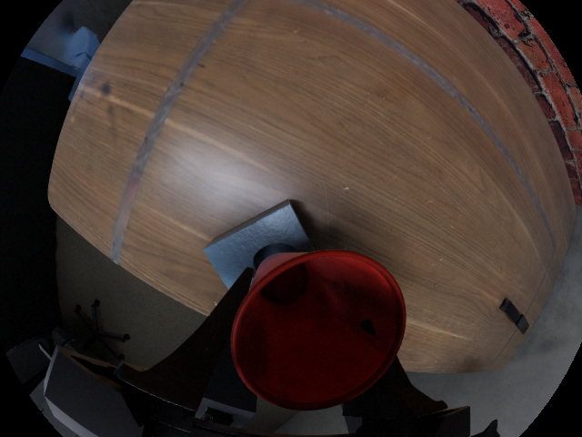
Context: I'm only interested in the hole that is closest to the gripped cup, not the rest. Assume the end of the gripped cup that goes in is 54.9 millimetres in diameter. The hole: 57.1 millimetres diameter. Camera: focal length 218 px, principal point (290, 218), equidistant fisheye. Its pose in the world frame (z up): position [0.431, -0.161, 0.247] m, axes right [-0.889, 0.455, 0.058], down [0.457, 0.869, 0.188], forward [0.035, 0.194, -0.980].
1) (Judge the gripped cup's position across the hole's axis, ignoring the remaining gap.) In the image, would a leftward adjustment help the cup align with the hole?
Yes
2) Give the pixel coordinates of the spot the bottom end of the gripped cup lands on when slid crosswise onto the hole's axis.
(278, 274)
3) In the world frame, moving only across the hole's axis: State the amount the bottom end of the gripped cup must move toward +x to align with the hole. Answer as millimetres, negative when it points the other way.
0.5
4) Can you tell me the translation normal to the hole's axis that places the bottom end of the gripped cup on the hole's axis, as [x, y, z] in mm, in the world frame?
[0.5, -5.0, 0.0]
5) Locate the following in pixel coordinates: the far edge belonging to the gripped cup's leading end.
(283, 302)
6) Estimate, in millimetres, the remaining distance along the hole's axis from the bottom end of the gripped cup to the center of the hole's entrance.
Can't tell exactly from this far: about 2 to 26 mm. A closer look would help.
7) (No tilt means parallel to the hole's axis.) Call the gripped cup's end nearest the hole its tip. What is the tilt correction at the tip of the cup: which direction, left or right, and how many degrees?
Right, 7°
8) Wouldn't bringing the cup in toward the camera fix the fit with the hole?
Yes
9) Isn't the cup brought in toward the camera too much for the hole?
No
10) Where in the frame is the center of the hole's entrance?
(278, 269)
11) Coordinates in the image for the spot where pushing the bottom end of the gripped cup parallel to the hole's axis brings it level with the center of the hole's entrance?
(281, 273)
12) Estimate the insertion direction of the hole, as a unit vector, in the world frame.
[0.00, 0.00, -1.00]
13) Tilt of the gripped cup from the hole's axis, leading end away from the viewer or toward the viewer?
away
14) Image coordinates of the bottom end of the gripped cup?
(281, 278)
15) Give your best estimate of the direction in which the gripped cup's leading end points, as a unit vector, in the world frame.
[0.22, 0.18, -0.96]
